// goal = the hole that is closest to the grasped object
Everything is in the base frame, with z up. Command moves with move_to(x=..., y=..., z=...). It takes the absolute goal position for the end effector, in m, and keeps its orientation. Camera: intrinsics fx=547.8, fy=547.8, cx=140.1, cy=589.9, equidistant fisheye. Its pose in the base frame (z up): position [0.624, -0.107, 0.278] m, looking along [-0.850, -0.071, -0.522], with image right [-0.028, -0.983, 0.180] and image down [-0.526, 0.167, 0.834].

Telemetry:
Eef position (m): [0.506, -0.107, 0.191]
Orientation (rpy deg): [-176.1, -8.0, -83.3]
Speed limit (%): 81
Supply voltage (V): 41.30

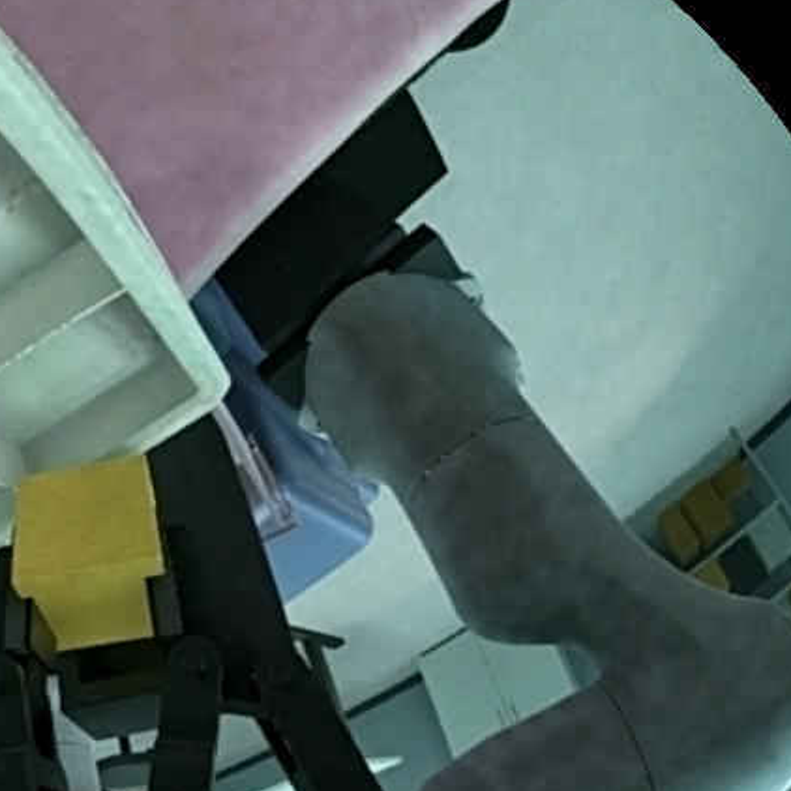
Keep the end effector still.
move_to(x=0.506, y=-0.107, z=0.191)
